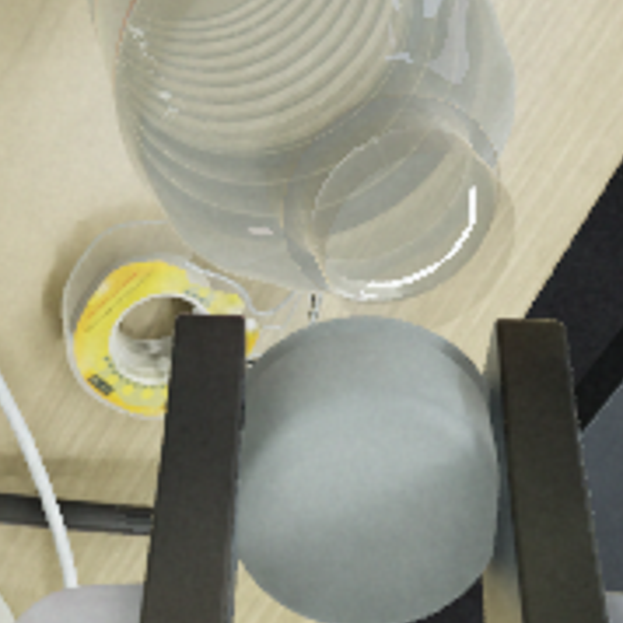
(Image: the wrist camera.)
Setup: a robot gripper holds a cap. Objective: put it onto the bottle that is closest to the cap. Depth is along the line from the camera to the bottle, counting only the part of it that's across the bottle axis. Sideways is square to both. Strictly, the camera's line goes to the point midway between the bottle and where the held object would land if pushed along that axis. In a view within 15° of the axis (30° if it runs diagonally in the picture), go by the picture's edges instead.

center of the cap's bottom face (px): (362, 437)
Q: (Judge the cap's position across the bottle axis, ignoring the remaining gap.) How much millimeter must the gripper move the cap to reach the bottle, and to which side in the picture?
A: 16.8 mm to the right
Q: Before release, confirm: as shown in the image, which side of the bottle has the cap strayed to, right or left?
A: Left
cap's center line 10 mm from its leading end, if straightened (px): (392, 504)
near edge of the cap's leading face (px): (303, 326)
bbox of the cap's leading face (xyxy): [223, 313, 500, 554]
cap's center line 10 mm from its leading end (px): (365, 503)
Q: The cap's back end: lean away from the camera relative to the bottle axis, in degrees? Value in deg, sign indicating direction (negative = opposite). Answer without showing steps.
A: -9
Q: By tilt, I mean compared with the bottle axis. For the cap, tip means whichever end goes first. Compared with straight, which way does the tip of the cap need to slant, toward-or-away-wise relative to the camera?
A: Toward the camera
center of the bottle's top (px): (404, 216)
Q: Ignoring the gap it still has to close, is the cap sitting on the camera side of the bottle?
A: No
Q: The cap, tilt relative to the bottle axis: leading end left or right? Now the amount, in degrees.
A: right, 13°
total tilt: 16°
